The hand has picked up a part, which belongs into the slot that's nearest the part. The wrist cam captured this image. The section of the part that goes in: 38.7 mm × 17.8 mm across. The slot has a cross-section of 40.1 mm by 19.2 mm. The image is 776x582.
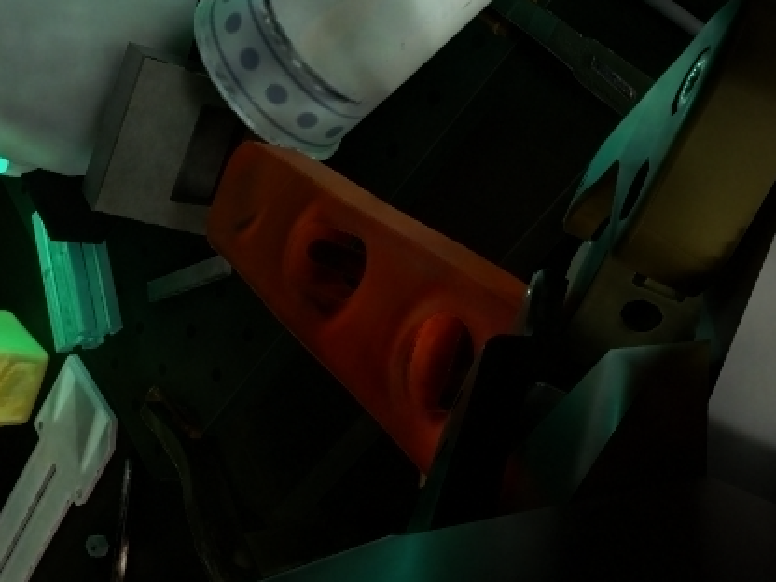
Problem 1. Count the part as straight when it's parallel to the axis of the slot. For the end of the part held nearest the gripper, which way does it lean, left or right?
right

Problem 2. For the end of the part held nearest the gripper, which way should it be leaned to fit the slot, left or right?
left

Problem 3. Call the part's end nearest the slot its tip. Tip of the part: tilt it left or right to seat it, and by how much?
Right by 4°

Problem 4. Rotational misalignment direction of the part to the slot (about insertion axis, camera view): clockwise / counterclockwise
clockwise

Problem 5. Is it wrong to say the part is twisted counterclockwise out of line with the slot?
Yes
